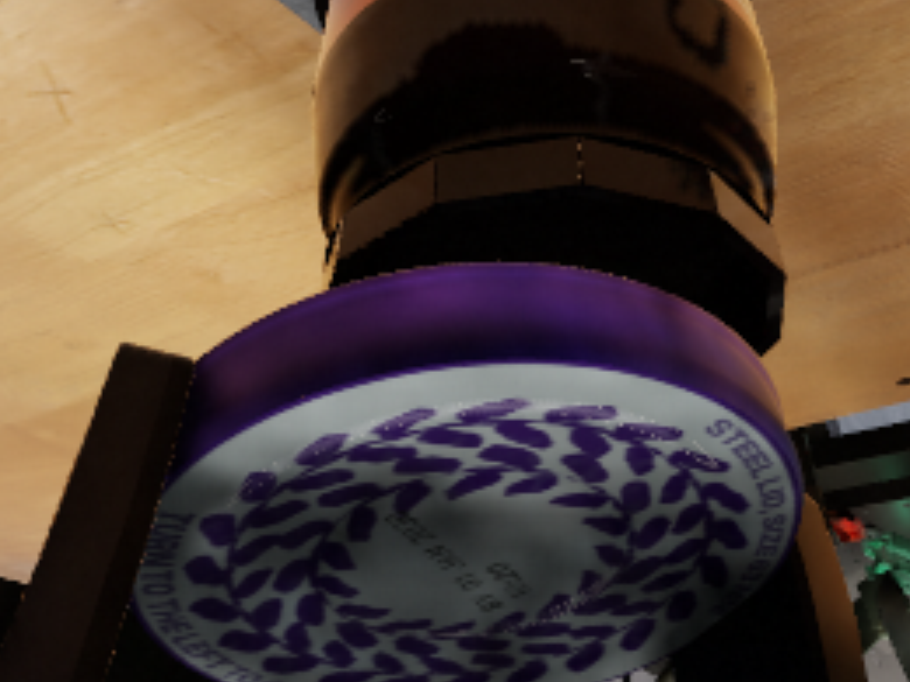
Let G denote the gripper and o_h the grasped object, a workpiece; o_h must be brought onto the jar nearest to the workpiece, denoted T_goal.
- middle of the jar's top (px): (551, 335)
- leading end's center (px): (469, 490)
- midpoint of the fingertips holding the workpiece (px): (476, 409)
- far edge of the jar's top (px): (546, 434)
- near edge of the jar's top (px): (559, 183)
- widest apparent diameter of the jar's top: 469 px
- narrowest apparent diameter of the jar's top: 246 px
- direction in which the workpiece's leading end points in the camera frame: [-0.12, -0.60, 0.79]
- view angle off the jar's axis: 59.8°
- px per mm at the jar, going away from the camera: 4.0
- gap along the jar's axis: 22 mm
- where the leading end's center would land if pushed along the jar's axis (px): (473, 309)
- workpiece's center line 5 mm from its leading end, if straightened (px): (468, 539)
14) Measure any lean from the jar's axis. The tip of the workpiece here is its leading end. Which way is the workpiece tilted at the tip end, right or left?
Left
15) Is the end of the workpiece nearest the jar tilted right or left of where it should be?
left
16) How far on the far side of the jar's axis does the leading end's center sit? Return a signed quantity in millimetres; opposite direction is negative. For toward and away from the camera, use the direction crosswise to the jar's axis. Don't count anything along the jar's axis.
-6
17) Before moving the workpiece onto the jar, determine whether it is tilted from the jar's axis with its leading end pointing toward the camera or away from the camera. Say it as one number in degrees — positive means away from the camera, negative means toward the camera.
11.1
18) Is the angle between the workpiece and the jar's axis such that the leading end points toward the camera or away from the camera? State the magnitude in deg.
away, 11.1°
